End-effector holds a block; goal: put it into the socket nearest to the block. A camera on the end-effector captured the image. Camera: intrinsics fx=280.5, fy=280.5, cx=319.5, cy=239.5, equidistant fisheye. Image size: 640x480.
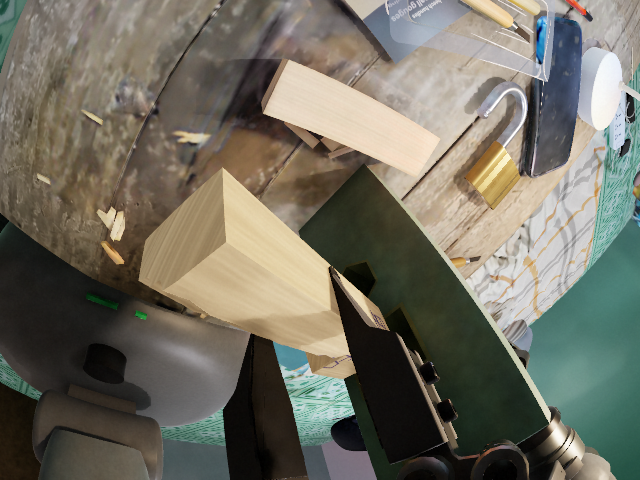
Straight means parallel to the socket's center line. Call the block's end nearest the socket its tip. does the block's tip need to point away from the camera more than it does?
no
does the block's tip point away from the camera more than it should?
yes
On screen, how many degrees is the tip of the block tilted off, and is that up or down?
4.3°, down
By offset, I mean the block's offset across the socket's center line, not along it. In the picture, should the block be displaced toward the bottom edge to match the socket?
Yes
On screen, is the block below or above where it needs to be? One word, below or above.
above
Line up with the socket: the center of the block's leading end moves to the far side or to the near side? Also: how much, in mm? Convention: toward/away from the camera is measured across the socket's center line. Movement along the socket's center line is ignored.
near side, 9.3 mm
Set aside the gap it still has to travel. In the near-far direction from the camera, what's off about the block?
It's too far from the camera.
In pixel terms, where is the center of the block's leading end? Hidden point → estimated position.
[361, 343]
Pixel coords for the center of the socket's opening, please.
[383, 352]
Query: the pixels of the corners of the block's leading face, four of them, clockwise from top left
[327, 336], [378, 307], [399, 350], [342, 379]
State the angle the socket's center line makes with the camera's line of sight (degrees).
34.2°
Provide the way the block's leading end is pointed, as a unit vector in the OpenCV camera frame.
[0.50, 0.49, 0.72]
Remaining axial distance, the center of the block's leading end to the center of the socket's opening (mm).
6.4 mm
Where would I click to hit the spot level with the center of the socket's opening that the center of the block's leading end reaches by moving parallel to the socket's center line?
[368, 345]
